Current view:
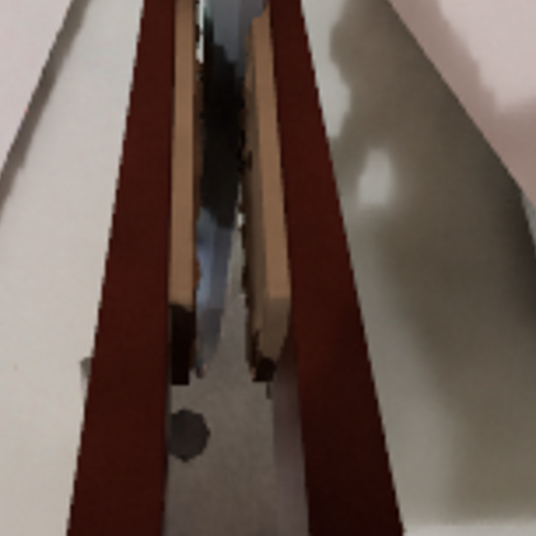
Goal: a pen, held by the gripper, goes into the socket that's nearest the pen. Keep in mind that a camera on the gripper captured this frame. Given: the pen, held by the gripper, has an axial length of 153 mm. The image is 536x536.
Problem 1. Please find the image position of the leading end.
[200, 375]
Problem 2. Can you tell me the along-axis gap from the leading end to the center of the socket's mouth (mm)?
14.2 mm
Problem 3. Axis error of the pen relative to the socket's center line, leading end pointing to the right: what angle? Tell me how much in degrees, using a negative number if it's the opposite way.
0
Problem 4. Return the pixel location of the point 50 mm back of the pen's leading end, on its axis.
[209, 197]
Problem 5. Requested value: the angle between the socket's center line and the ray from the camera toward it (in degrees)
25°
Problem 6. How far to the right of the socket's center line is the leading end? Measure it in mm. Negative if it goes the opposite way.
+2.3
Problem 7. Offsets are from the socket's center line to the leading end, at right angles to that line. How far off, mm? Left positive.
-2.3 mm
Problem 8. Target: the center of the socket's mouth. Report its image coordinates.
[185, 434]
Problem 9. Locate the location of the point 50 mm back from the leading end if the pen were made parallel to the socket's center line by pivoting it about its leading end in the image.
[210, 196]
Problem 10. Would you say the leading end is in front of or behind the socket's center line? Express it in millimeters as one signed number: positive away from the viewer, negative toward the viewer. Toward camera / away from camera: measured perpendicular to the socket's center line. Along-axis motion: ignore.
+3.7
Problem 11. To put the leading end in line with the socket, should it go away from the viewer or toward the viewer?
Toward
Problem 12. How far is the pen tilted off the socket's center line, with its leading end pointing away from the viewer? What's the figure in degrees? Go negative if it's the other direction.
0
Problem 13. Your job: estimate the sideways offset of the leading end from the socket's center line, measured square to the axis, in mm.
4.3 mm
